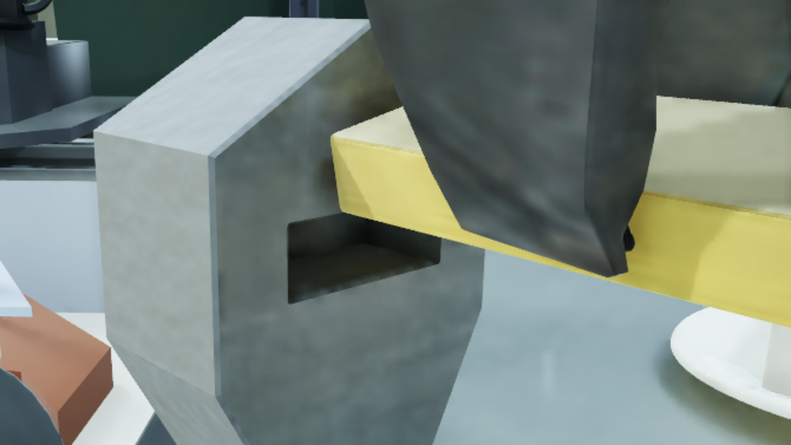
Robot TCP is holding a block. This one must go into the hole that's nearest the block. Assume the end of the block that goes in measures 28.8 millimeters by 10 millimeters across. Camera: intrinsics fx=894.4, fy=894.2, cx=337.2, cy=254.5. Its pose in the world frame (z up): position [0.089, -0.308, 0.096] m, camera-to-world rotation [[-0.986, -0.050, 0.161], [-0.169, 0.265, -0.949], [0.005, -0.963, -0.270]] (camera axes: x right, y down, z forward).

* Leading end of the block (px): [407, 141]
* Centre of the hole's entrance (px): [370, 245]
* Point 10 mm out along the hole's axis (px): [424, 260]
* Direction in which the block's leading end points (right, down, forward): [-0.68, -0.21, 0.71]
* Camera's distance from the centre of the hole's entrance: 12.3 cm
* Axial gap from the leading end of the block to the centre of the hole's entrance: 2.5 mm
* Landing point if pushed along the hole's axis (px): [394, 139]
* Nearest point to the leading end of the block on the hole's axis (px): [383, 248]
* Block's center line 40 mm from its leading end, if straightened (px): [692, 184]
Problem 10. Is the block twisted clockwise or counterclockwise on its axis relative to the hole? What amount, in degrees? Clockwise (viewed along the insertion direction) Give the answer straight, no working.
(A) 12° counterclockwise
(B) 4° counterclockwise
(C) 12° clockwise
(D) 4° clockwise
A
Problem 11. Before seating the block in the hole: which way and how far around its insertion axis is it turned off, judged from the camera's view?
counterclockwise 12°
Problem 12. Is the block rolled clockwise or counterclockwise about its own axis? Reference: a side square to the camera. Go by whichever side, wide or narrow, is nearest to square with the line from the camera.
Counterclockwise
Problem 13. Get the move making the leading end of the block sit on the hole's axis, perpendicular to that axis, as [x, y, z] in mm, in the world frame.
[2.6, 3.4, -14.2]
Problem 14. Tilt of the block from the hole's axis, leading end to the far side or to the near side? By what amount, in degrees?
0°
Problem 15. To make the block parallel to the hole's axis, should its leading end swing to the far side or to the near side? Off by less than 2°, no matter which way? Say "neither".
neither
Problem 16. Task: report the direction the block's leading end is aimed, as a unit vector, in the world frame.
[0.79, -0.61, 0.01]
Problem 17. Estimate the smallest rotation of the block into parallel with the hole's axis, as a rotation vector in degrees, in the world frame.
[0, 0, 0]
